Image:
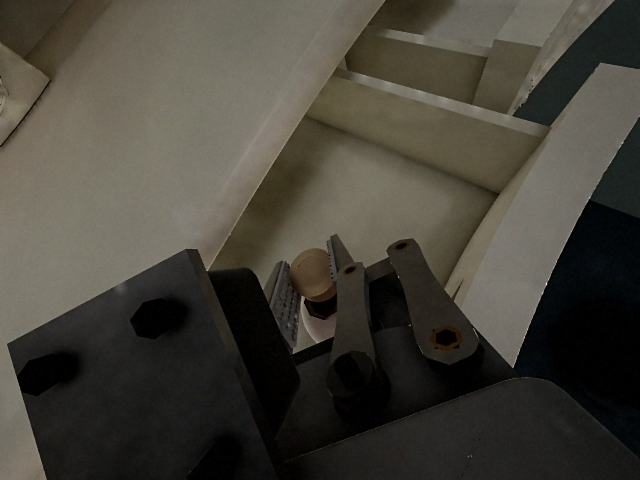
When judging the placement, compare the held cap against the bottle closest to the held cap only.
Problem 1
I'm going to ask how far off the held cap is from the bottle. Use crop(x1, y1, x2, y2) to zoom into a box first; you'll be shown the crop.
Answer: crop(260, 220, 370, 330)
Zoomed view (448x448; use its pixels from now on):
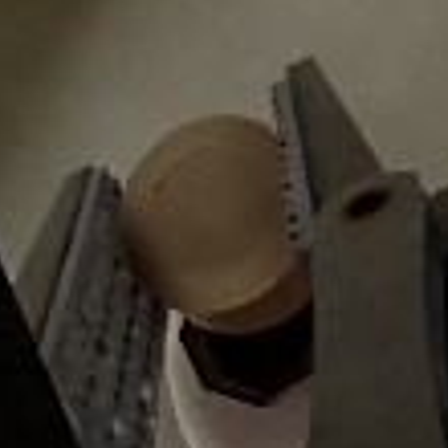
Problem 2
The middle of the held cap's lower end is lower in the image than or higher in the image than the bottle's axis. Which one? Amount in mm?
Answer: Higher, 12 mm
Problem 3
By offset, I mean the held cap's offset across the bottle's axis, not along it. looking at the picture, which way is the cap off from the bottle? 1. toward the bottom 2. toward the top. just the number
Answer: 2
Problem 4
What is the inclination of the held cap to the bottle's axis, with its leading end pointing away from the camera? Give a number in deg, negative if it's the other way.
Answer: -5
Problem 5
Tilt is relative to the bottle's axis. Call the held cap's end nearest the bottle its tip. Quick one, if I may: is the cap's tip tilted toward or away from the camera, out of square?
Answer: Toward
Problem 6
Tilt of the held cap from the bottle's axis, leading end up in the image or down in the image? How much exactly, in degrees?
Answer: Down, 6°
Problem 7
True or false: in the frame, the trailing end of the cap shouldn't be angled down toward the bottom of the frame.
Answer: False
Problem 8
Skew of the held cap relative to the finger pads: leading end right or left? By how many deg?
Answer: 0°
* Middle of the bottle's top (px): x=249, y=326
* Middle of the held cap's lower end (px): x=244, y=237
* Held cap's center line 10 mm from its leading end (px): x=221, y=218
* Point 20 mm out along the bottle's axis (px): x=207, y=316
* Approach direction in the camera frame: [0.29, 0.29, 0.91]
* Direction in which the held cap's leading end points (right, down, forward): [0.33, 0.41, 0.85]
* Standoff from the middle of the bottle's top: 8 mm
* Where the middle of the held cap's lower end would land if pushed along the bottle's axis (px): x=258, y=245
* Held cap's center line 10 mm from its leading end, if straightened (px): x=224, y=227
